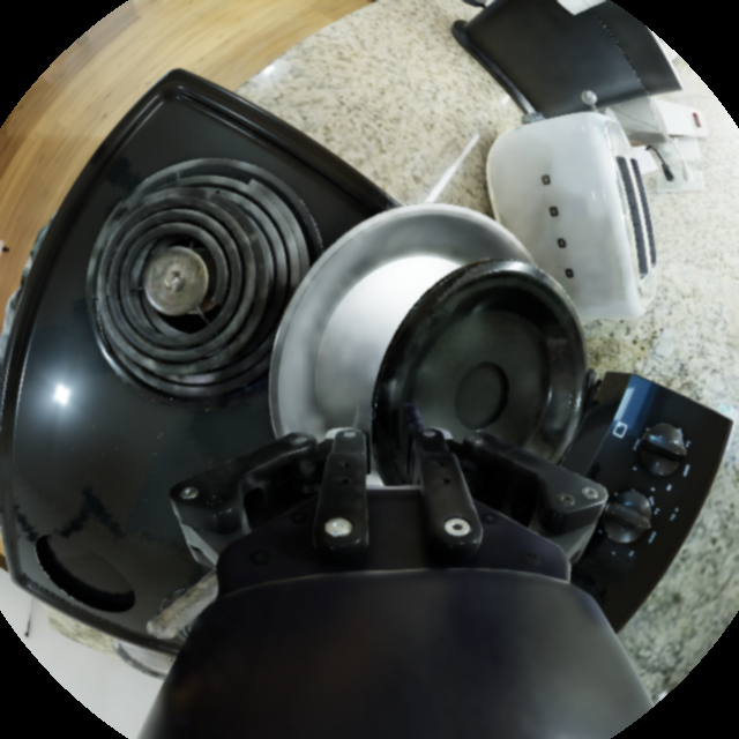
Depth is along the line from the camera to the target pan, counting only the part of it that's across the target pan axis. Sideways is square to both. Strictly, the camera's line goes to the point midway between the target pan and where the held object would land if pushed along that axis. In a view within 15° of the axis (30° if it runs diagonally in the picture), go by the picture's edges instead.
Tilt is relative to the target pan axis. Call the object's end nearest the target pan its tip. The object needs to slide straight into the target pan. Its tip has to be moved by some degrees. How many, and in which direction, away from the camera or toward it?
6 degrees, toward the camera.

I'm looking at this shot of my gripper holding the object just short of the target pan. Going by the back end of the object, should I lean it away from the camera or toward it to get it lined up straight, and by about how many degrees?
Away from the camera, 6°

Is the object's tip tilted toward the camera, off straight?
No.

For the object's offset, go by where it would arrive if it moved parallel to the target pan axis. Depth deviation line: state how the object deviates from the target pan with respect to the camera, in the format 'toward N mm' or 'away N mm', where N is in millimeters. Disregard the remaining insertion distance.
toward 15.8 mm

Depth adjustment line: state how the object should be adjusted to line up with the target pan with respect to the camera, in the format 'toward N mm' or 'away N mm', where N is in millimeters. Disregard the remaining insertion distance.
away 15.8 mm

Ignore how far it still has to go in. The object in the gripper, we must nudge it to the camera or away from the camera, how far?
Away from the camera, 15.8 mm.
